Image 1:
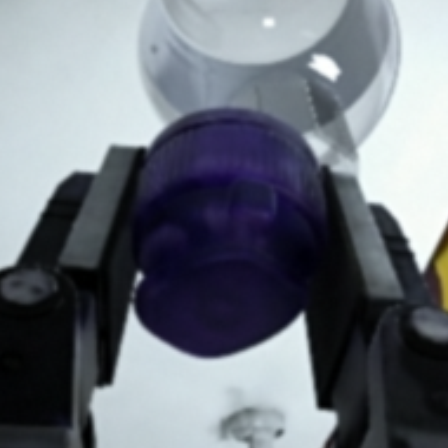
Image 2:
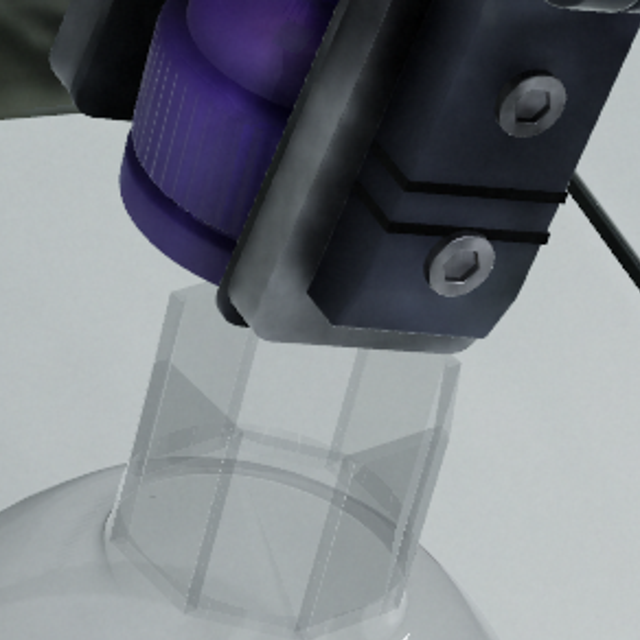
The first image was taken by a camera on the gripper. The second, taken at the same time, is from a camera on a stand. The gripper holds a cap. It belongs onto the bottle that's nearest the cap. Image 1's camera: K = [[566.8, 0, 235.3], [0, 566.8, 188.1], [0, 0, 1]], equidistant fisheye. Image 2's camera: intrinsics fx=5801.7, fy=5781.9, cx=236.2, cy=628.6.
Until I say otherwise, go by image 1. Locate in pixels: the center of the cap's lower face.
(230, 184)
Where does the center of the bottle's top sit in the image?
(294, 187)
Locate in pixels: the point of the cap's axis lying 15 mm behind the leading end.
(227, 246)
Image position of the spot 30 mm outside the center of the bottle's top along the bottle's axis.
(316, 315)
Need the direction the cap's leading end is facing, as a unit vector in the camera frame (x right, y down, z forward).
[0.03, -0.64, 0.77]
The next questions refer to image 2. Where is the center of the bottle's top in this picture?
(310, 361)
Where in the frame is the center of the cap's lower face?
(306, 212)
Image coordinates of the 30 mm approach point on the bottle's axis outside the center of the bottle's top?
(388, 67)
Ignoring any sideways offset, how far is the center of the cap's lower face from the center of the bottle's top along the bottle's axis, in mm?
5.4 mm
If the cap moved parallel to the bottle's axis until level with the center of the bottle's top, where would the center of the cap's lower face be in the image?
(293, 263)
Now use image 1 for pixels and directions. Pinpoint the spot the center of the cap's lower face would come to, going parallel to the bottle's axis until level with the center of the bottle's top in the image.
(229, 165)
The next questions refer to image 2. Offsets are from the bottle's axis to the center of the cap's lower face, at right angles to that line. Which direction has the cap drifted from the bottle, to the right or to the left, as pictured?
It has drifted to the left.
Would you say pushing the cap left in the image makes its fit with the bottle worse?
Yes
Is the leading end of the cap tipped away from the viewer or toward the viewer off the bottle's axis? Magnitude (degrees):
toward, 3°
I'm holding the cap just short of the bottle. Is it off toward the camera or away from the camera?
It's off away from the camera.
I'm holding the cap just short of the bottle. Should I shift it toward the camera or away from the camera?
I should shift it toward the camera.
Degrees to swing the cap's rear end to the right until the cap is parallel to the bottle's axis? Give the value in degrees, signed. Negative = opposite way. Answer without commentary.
2
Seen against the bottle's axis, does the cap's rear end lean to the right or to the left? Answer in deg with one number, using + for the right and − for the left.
-2
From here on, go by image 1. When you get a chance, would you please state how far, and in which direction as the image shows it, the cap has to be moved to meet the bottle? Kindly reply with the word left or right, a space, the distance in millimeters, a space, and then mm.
right 11.5 mm
